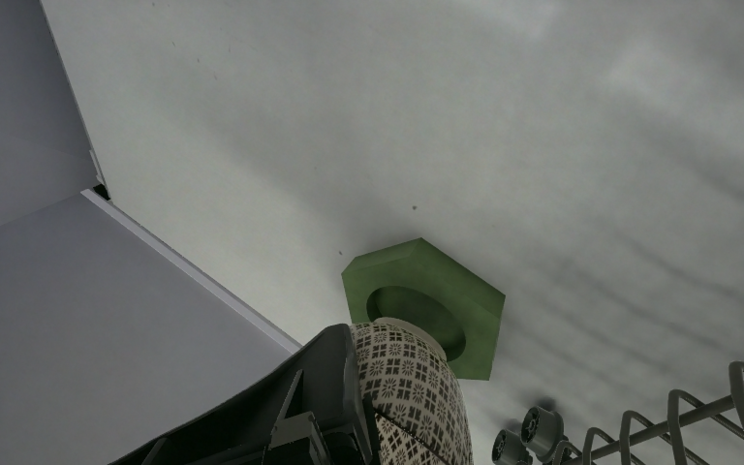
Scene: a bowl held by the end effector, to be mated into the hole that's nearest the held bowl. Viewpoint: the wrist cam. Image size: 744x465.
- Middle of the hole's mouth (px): [412, 326]
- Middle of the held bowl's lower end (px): [407, 342]
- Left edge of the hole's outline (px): [367, 300]
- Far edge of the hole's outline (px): [400, 351]
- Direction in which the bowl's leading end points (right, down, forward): [0.47, -0.62, 0.63]
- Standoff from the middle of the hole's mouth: 21 mm
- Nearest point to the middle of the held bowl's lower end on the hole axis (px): [401, 348]
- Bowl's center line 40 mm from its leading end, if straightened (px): [381, 397]
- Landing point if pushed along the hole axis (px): [419, 319]
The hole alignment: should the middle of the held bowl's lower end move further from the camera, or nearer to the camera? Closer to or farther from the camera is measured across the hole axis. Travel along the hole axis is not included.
Further
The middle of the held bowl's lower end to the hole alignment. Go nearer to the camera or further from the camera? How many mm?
Further, 11 mm
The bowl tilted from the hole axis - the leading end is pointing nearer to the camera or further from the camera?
Nearer
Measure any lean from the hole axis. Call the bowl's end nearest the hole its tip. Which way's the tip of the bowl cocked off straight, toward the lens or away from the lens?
Toward
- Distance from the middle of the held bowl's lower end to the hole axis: 11 mm
